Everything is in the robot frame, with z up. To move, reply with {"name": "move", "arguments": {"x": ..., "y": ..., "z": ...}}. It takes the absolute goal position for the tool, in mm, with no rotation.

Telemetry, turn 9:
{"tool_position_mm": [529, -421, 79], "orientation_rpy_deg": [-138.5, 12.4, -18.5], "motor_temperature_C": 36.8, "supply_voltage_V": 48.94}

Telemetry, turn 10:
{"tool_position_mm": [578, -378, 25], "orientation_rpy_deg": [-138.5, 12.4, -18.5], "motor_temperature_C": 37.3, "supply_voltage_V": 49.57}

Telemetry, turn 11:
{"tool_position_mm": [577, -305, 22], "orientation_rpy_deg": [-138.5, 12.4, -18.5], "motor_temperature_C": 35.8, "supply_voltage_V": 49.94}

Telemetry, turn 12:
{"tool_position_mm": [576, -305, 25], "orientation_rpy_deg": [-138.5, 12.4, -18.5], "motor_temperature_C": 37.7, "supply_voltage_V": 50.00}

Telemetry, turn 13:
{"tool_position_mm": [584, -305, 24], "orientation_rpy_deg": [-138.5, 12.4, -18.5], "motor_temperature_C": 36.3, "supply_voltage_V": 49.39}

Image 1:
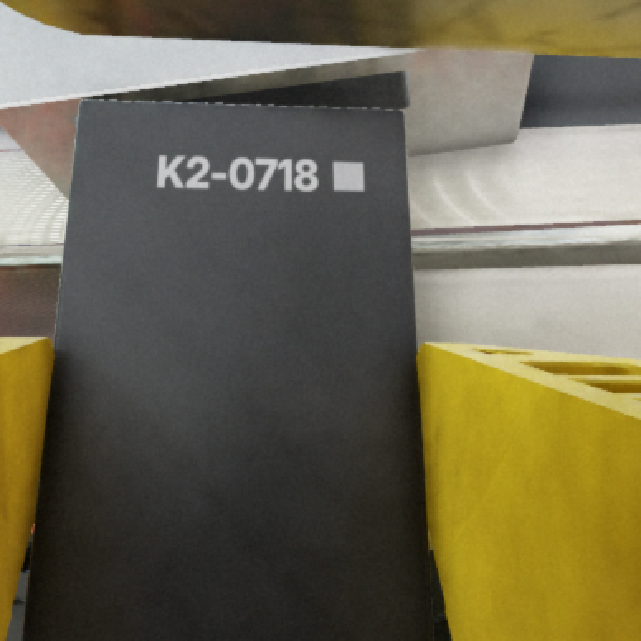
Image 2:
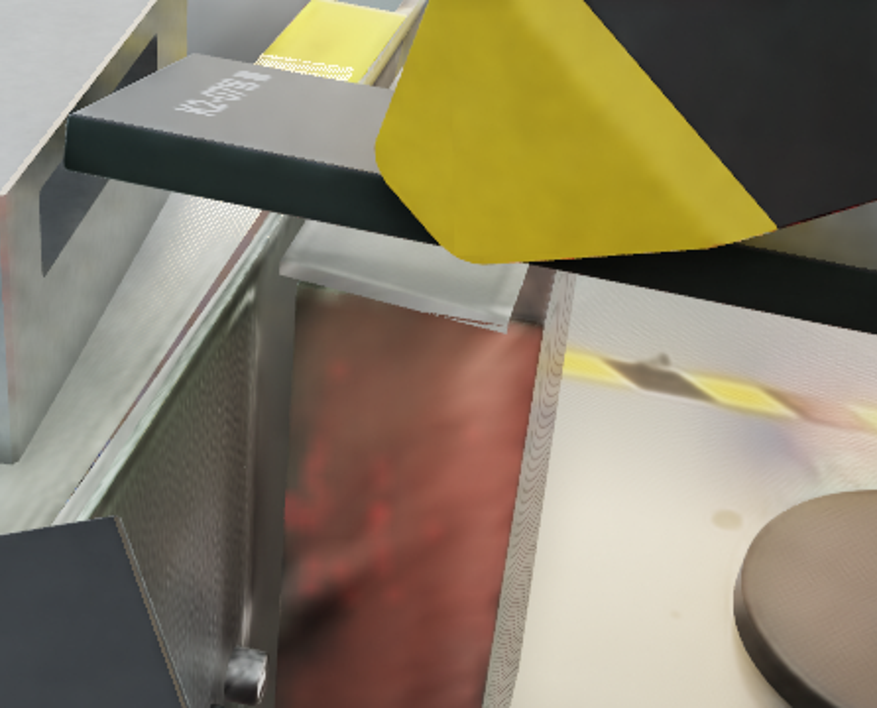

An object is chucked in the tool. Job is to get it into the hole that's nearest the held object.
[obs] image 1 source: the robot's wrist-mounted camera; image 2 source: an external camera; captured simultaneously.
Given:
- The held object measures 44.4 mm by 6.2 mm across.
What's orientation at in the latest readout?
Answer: [-138.5, 12.4, -18.5]
